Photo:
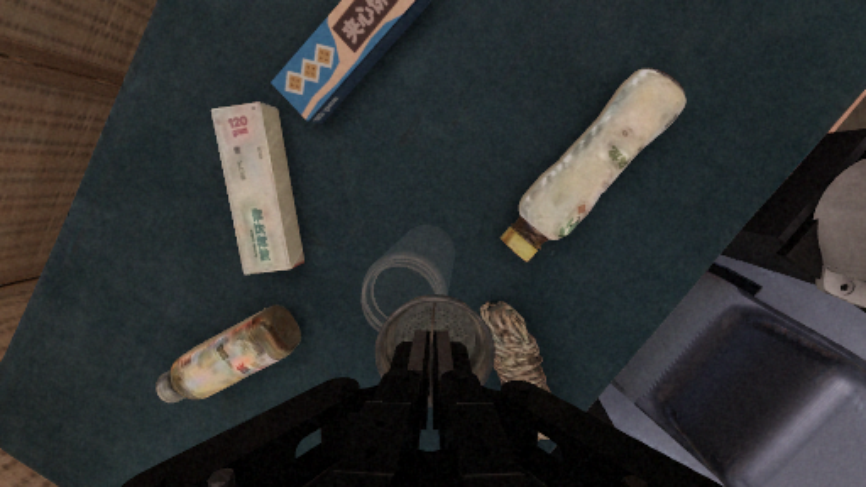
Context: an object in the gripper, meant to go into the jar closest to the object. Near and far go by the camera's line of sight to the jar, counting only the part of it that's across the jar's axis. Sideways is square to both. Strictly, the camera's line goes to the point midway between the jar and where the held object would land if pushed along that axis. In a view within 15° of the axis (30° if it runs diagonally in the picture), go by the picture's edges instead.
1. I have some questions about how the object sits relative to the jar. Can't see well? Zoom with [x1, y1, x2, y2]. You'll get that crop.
[340, 140, 600, 400]
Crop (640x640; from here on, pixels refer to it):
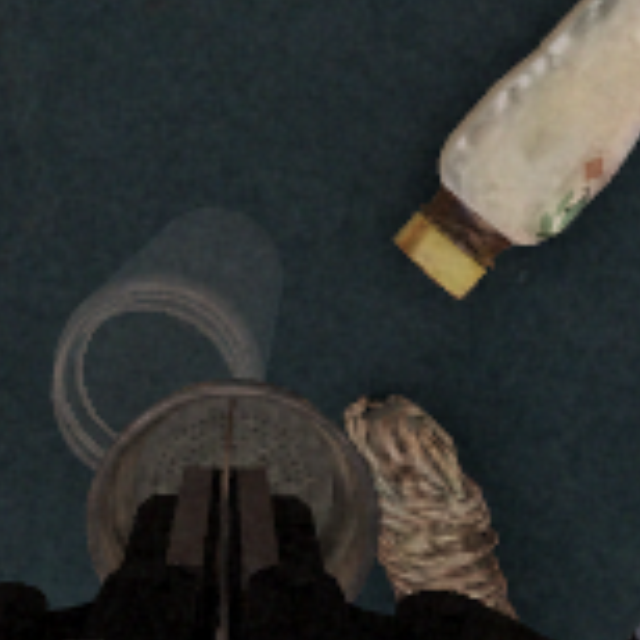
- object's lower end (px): [233, 488]
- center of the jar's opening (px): [146, 398]
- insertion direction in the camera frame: [0.09, -0.18, 0.98]
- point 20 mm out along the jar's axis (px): [133, 421]
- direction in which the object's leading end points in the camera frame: [0.00, -0.20, 0.98]
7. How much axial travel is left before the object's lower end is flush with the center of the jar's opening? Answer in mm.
Unclear from this far: about 81 to 111 mm. A closer look would help.
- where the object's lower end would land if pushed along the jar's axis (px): [262, 348]
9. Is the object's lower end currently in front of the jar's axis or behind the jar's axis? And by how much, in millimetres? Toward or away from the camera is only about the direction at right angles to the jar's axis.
in front, 27.6 mm
